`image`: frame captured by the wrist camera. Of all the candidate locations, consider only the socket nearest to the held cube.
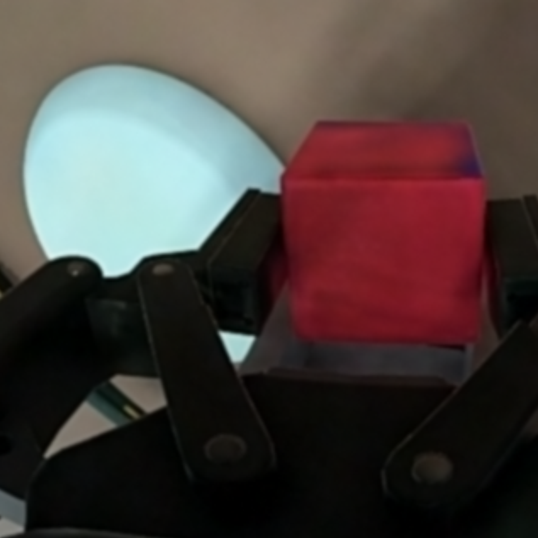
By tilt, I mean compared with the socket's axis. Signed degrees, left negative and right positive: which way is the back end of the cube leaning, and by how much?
-6.9°
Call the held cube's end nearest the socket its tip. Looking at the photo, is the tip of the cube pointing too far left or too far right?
It's pointing too far right.
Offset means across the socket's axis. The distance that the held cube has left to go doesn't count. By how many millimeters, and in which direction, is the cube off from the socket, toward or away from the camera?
7.2 mm away from the camera
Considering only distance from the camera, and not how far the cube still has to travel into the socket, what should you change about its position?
Move it closer to the camera
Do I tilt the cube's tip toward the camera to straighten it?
No.
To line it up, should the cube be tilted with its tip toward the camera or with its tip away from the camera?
Tilt it 9.1° with its tip away from the camera.
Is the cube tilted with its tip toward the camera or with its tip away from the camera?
It's tilted 9.1° with its tip toward the camera.
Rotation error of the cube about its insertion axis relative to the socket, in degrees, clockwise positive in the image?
-6.9
